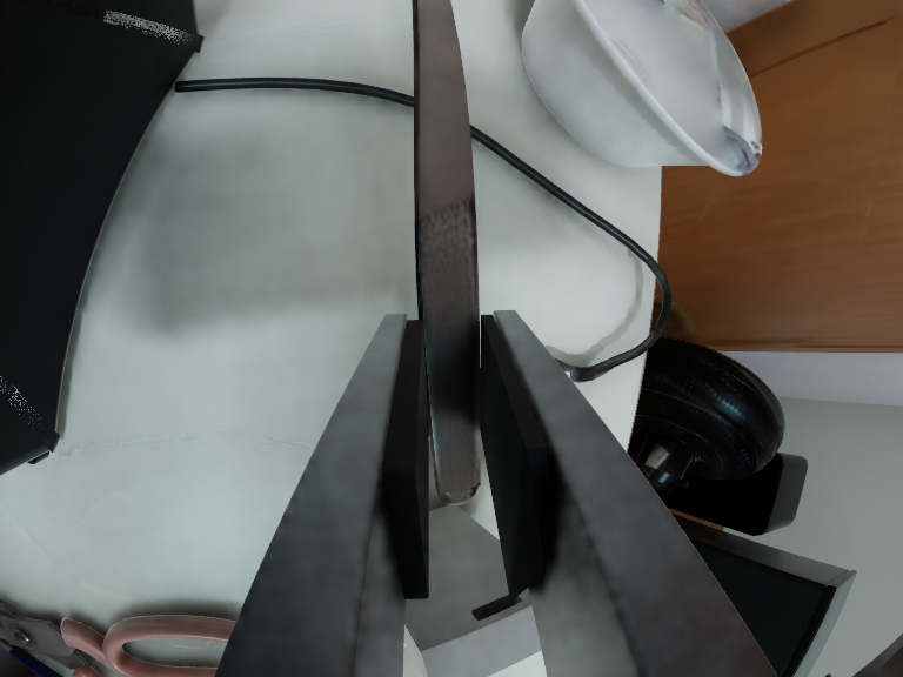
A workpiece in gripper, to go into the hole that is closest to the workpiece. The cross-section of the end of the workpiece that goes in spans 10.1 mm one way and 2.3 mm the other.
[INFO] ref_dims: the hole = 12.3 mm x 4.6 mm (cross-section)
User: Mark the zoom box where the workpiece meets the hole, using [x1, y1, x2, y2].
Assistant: [270, 337, 610, 677]
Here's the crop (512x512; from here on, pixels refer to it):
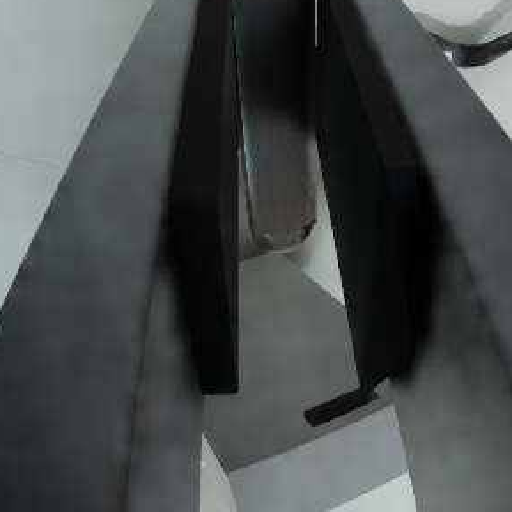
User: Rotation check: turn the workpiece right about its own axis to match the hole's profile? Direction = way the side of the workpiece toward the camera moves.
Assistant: yes
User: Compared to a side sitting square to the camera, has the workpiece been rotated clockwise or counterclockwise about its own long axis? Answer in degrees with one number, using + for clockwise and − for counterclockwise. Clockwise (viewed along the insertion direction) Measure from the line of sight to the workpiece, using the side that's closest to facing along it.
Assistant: -15.3
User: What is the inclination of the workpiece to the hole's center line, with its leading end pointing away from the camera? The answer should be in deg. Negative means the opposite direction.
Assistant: 8.7
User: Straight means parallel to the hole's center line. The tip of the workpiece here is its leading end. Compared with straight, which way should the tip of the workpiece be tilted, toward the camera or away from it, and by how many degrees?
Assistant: Toward the camera, 8.7°
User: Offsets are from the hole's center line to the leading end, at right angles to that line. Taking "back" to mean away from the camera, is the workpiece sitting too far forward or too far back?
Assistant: too far back
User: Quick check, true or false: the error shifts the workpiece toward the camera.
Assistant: False
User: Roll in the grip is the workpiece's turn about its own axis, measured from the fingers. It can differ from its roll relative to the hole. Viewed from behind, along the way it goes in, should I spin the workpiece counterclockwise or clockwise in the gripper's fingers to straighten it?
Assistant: clockwise
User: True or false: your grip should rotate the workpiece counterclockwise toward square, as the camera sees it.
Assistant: False
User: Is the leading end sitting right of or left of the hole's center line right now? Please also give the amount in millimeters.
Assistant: left, 5 mm
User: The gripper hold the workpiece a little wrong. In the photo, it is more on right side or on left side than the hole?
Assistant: Left side
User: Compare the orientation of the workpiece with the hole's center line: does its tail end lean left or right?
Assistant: right
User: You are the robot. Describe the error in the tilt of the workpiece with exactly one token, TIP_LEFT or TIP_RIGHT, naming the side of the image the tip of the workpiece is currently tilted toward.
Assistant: TIP_LEFT
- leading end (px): (284, 252)
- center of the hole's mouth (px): (341, 405)
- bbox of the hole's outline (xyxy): [300, 383, 381, 428]
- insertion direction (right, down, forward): [0.15, 0.99, 0.05]
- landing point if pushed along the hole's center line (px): (308, 398)
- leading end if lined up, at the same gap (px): (320, 256)
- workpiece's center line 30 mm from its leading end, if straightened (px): (252, 49)
